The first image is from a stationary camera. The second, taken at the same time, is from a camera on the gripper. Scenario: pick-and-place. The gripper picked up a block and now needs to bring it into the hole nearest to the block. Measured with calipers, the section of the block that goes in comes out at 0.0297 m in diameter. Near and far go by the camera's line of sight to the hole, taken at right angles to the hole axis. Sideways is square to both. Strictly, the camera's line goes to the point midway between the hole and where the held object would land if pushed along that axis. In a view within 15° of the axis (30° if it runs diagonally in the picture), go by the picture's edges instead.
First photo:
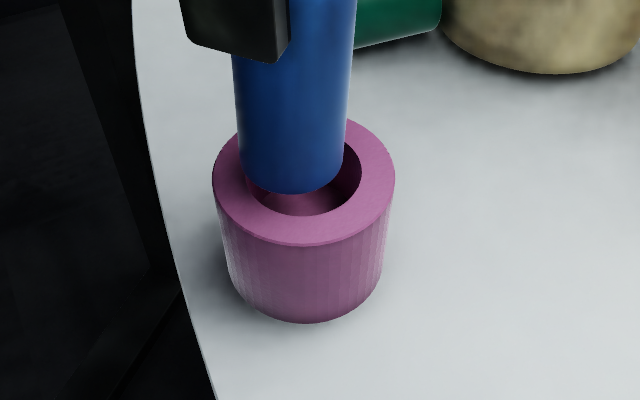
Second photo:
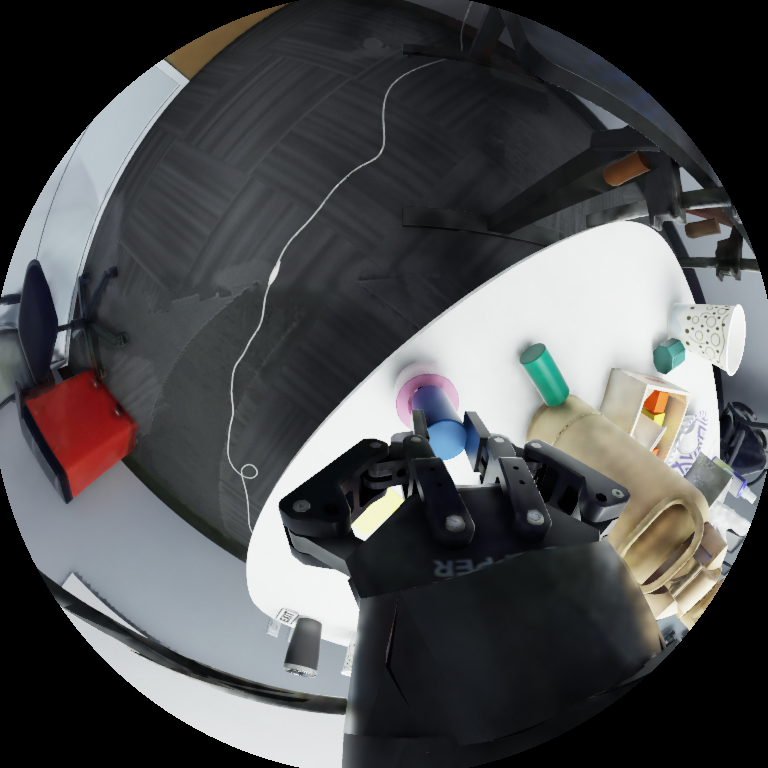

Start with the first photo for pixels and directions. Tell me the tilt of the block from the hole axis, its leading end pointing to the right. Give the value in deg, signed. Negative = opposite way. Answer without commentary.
-1

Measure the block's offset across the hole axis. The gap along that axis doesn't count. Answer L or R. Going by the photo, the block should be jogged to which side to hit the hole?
R

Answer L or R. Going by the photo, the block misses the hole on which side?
L

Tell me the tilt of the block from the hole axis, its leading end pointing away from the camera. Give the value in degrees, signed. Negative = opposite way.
0

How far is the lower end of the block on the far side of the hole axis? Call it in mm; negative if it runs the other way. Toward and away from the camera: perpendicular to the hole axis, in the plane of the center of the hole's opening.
+2
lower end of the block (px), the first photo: (291, 157)
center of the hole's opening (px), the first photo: (303, 170)
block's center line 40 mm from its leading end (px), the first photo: (290, 39)
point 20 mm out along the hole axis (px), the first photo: (302, 118)
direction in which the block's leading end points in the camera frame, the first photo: [-0.03, 0.65, 0.76]
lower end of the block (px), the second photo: (429, 401)
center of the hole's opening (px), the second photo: (428, 404)
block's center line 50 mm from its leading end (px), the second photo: (441, 432)
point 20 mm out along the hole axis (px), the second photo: (431, 414)
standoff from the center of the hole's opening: 3 mm
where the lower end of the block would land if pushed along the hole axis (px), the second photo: (429, 400)
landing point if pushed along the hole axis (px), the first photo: (291, 165)

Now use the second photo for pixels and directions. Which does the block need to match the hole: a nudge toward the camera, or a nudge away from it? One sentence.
It needs a nudge away from the camera.

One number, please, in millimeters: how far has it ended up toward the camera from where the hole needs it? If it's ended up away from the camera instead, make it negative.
+3 mm

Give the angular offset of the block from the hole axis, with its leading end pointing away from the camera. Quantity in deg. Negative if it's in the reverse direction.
-1
